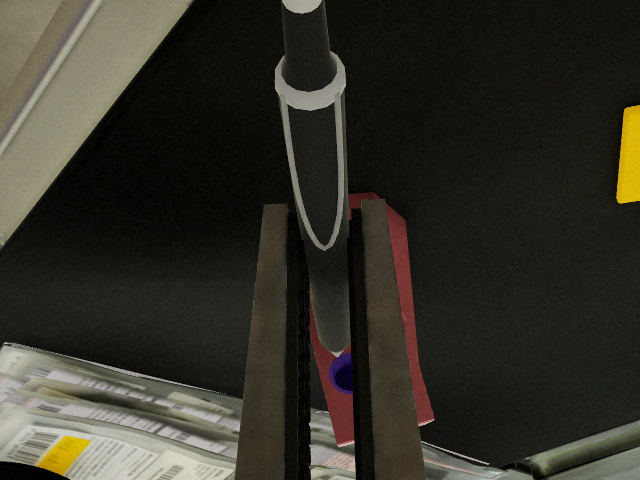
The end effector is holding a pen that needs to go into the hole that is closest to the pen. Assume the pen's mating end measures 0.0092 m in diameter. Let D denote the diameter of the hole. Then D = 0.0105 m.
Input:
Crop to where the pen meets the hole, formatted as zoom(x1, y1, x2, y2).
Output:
zoom(260, 290, 370, 400)
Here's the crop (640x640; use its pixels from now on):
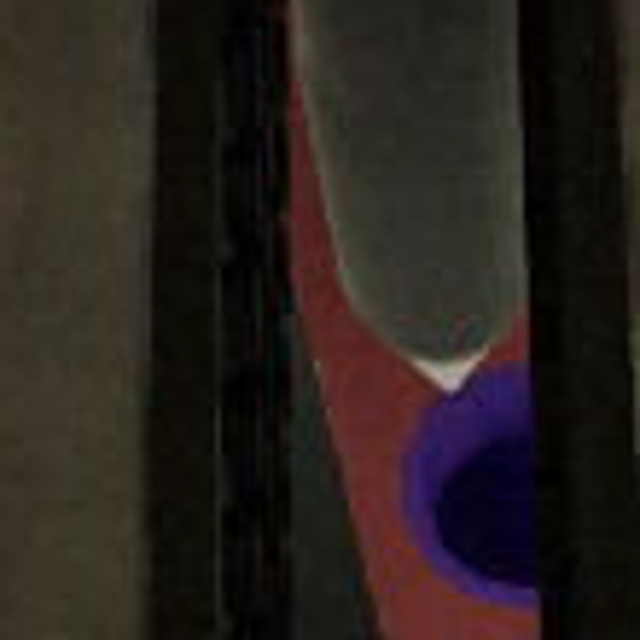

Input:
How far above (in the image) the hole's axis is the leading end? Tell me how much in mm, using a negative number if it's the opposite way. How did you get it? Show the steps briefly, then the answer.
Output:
Leading end at [450, 384], hole at [522, 484]
Gap along the axis ≈ 7.6 mm
Pushed straight in, it lands at [453, 403]
Its miss has a component of 81.4 px toward the top of the picture
Scale that way ≈ 19.46 px/mm
Offset = 81.4 / 19.46 = 4.2 mm
Answer: +4.2

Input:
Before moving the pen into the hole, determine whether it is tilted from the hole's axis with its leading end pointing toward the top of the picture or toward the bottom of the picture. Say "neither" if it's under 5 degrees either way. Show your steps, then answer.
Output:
Leading end at [450, 384]
50 mm back along its center line: [413, 19]
If it were straight, that would be at [419, 210]
The difference has a component of 194.2 px toward the top of the picture
At about 25.11 px/mm, that's 194.2 / 25.11 = 7.7 mm
Its rear end leans asin(7.7 / 50) = 9° that way, so its leading end points toward the bottom of the picture
Answer: down

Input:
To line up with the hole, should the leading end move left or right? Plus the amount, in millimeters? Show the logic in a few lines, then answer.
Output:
Leading end at [450, 384], hole at [522, 484]
Gap along the axis ≈ 7.6 mm
Pushed straight in, it lands at [453, 403]
Its miss has a component of 67.7 px left
Scale that way ≈ 19.31 px/mm
Offset = 67.7 / 19.31 = 3.5 mm
Answer: right, 3.5 mm

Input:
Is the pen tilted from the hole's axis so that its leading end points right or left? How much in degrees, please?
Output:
0 degrees

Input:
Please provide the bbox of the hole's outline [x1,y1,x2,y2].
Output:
[423, 383, 621, 587]

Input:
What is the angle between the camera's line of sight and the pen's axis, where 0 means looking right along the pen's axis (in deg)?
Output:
17 degrees

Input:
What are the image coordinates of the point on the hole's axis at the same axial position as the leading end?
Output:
[520, 467]

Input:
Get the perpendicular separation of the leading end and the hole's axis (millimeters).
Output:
5.5 mm
